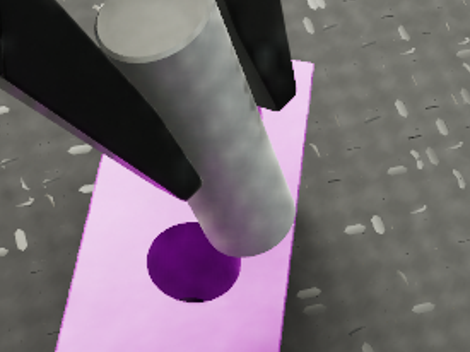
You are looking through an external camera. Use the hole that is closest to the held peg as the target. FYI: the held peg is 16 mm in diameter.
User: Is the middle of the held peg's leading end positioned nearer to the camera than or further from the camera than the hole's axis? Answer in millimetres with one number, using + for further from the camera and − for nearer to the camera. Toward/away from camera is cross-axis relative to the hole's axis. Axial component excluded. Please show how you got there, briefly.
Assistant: Leading end at (250, 218), hole at (193, 261)
Gap along the axis ≈ 17.6 mm
Pushed straight in, it lands at (242, 271)
Its miss has a component of 4.7 px nearer to the camera
Scale that way ≈ 4.61 px/mm
Offset = 4.7 / 4.61 = 1.0 mm
Answer: -1.0

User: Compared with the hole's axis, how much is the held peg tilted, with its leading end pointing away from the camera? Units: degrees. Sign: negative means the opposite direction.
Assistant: 1

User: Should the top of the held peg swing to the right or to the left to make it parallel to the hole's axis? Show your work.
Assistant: Leading end at (250, 218)
30 mm back along its center line: (196, 106)
If it were straight, that would be at (266, 101)
The difference has a component of 68.6 px to the left
At about 6.95 px/mm, that's 68.6 / 6.95 = 9.9 mm
Its top leans asin(9.9 / 30) = 19° that way, so its leading end points to the right
Answer: Right
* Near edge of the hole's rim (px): (189, 302)
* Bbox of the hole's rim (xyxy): [146, 222, 240, 302]
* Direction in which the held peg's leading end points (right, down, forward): [0.25, 0.43, 0.87]
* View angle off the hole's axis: 31°
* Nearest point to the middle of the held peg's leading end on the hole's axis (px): (196, 208)
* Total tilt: 19°
